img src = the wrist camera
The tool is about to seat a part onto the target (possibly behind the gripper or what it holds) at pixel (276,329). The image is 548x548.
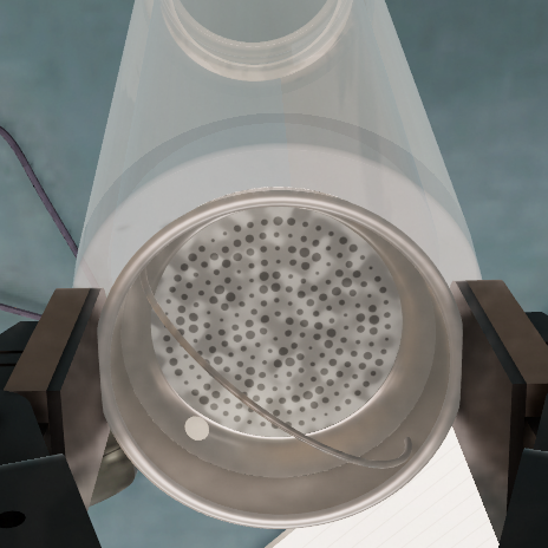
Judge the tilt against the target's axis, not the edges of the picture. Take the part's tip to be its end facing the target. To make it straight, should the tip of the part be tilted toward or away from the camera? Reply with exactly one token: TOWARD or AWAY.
TOWARD

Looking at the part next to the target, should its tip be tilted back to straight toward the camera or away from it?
Its tip should be tilted back toward the camera.

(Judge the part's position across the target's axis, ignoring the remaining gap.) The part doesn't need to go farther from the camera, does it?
Yes, it does.

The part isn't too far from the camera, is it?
No, it isn't.
